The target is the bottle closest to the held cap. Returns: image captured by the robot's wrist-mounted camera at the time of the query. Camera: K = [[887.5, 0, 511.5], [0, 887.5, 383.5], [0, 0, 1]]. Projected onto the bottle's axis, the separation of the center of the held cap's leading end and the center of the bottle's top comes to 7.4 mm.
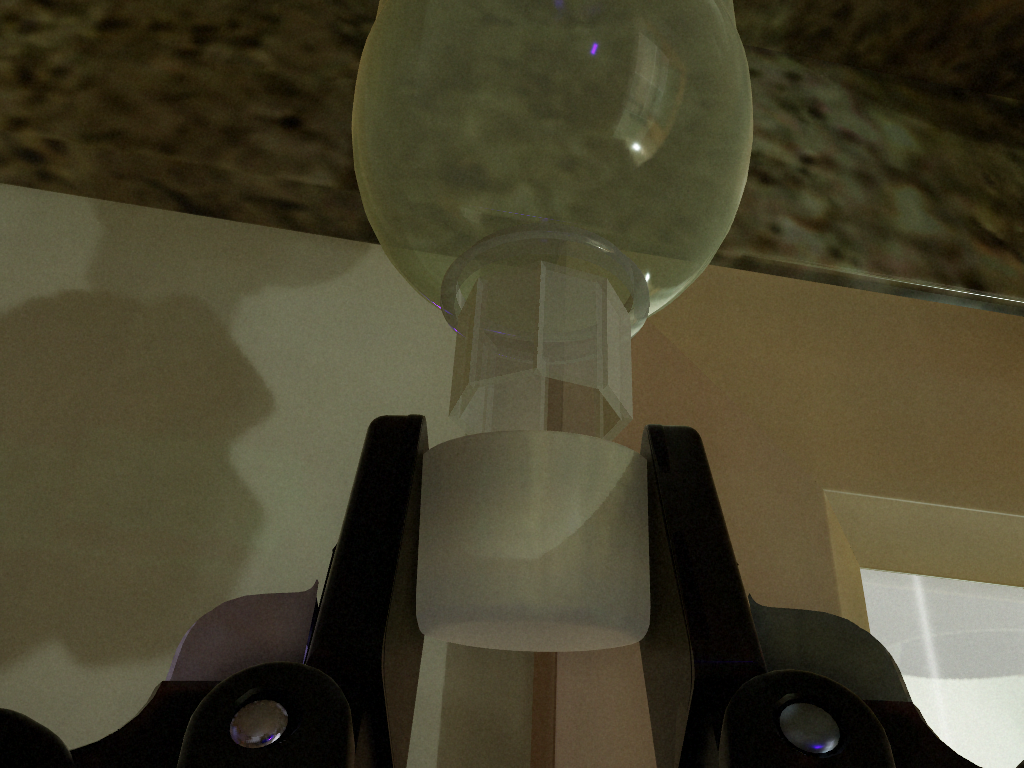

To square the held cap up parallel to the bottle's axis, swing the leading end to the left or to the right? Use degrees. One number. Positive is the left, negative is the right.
-0.7
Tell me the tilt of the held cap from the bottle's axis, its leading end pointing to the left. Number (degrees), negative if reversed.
+0.7
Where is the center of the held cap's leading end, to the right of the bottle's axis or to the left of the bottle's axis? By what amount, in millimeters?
left, 0.4 mm
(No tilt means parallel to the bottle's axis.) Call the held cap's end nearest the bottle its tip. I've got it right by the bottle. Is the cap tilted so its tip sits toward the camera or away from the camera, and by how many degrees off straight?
Tip toward the camera, 7.6°
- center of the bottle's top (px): (539, 418)
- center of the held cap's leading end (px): (534, 471)
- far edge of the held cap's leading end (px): (533, 504)
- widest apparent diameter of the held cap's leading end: 236 px
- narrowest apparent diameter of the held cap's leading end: 76 px
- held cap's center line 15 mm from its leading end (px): (531, 598)
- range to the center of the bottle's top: 11.0 cm
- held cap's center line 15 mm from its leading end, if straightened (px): (530, 593)
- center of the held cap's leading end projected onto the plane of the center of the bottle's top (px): (537, 417)
